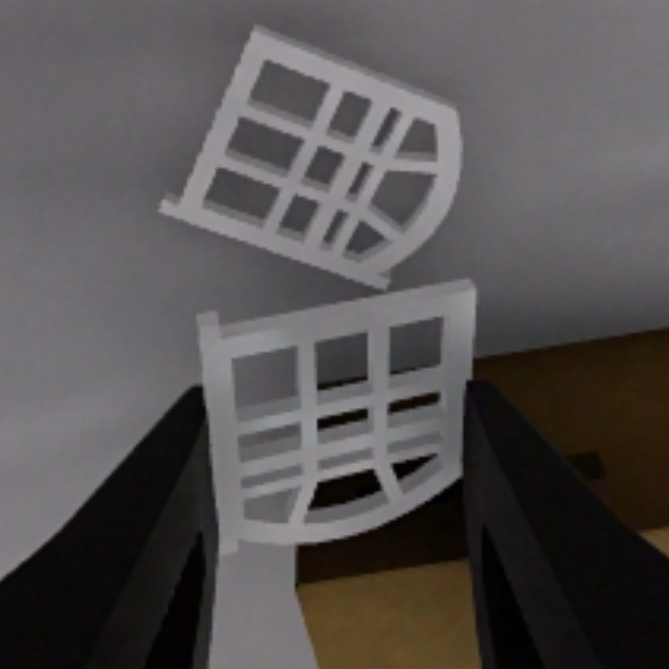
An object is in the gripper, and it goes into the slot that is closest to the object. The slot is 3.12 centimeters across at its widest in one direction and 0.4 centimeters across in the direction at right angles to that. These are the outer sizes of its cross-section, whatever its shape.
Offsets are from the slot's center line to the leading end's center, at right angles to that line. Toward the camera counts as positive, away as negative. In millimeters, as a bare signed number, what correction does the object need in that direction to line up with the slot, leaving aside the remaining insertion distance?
-4.4
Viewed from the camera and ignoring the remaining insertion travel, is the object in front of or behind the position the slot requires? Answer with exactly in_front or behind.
in_front
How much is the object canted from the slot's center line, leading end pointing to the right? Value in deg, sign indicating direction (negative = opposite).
-10
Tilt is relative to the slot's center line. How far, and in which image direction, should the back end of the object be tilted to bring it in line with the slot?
10° to the left
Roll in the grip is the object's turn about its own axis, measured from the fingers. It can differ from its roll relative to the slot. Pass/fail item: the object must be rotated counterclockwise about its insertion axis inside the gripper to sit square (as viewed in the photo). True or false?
False
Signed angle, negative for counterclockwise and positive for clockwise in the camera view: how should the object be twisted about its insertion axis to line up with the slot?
14°
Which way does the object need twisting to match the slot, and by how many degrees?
Clockwise, 14°
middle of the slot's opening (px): [477, 483]
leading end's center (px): [344, 529]
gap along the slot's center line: 2.9 mm
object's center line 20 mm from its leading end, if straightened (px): [312, 405]
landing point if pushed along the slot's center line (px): [348, 546]
